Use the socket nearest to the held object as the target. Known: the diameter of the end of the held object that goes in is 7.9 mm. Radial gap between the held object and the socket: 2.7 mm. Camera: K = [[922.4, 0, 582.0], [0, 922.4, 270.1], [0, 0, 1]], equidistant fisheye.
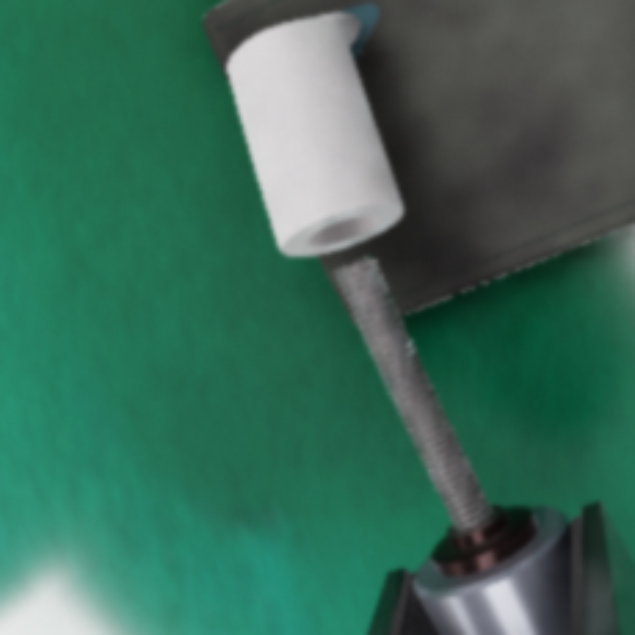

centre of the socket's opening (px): (342, 231)
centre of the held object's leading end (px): (353, 263)
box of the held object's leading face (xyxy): [333, 253, 373, 272]
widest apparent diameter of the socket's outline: 75 px
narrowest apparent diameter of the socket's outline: 20 px
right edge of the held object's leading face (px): (373, 253)
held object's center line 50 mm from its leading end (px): (469, 509)
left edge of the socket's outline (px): (307, 243)
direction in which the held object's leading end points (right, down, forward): [-0.39, -0.91, -0.12]
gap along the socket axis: 6 mm
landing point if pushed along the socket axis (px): (342, 231)
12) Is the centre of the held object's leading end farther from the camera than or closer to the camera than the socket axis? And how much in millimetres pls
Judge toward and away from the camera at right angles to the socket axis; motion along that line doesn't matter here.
0 mm
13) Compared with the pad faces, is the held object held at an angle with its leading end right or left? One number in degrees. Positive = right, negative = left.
0
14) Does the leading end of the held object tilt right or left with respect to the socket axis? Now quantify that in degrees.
left, 5°
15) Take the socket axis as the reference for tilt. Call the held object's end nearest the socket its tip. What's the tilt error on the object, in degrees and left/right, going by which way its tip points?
5° left
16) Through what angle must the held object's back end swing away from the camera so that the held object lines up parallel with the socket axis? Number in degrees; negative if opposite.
-14
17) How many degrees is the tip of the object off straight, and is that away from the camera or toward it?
14°, toward the camera
